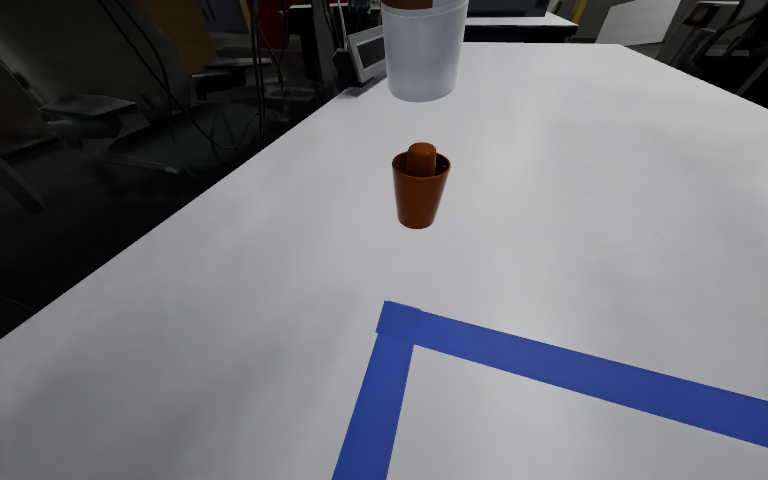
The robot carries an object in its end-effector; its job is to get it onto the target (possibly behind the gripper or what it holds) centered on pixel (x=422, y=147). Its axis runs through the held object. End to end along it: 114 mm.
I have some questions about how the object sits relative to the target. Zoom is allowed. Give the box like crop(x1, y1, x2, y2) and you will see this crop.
crop(320, 10, 530, 220)
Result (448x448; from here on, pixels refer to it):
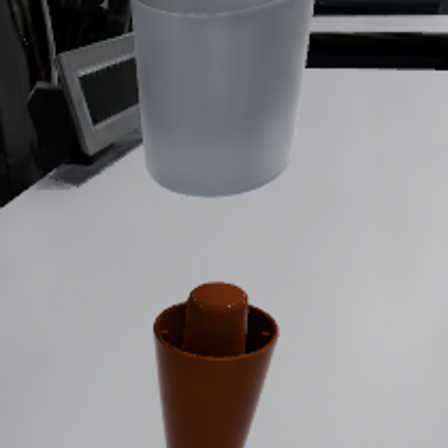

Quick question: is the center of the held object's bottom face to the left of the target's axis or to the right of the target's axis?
left

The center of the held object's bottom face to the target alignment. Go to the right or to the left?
right

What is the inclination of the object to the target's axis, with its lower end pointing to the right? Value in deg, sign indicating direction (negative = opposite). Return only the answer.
+3

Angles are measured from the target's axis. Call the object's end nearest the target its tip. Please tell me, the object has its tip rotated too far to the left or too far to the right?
Too far to the right.

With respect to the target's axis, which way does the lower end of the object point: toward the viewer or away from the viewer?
away

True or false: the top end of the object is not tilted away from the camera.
True

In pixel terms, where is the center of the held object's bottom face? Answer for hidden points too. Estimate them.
[217, 156]

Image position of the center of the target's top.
[218, 293]

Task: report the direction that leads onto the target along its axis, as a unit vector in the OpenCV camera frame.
[0.02, 0.70, 0.72]

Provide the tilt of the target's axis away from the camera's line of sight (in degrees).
65°

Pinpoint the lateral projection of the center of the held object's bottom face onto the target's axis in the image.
[231, 156]

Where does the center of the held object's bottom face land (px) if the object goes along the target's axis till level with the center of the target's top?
[206, 293]
